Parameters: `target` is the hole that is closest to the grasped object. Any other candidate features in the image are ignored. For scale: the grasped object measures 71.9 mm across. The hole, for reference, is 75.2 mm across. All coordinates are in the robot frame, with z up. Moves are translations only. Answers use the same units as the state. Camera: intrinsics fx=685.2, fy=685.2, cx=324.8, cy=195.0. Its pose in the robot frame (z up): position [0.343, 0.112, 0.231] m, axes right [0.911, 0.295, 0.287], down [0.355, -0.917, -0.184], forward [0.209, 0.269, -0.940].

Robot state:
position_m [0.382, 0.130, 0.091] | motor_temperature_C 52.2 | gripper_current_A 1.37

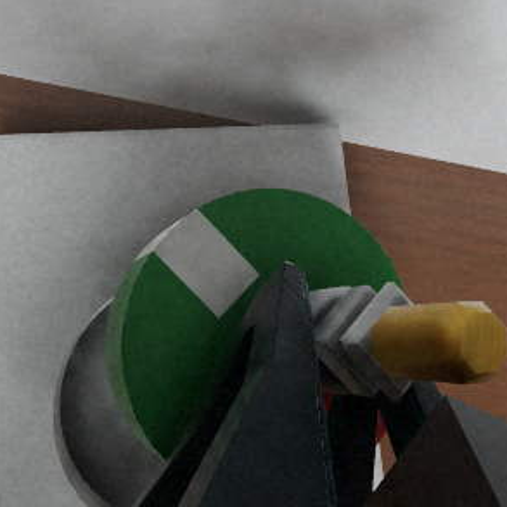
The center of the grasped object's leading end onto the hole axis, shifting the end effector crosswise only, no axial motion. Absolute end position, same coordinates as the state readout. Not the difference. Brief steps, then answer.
Now at [0.382, 0.130, 0.091]
Move by [-0.004, -0.020, 0.000]
x: 0.382 - 0.004 = 0.378
y: 0.130 - 0.020 = 0.110
z: 0.091 + 0.000 = 0.091
Final answer: [0.378, 0.110, 0.091]
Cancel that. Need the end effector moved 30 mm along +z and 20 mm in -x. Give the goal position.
[0.362, 0.130, 0.121]
